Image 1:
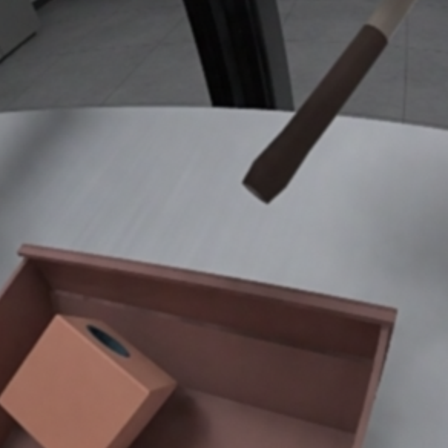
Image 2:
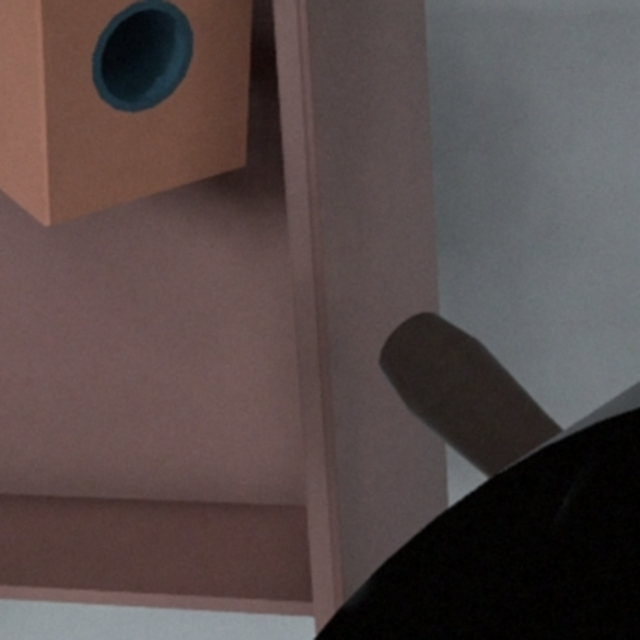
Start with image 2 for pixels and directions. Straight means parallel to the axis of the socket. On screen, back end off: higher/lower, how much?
Lower, 5.8°
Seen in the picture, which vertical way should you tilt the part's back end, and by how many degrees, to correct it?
Up, 5.8°
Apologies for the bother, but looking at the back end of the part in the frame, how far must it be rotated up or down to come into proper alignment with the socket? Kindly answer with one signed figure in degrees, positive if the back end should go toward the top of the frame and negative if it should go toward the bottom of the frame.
+5.8°
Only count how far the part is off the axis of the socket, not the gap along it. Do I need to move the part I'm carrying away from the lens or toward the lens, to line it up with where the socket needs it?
I need to move it toward the lens.
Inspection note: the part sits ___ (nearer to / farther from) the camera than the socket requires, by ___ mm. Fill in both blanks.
Farther from, 4.1 mm
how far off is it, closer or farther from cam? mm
farther, 4.1 mm
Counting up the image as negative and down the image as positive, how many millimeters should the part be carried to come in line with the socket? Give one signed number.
-7.0 mm
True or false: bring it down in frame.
False
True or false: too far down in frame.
True
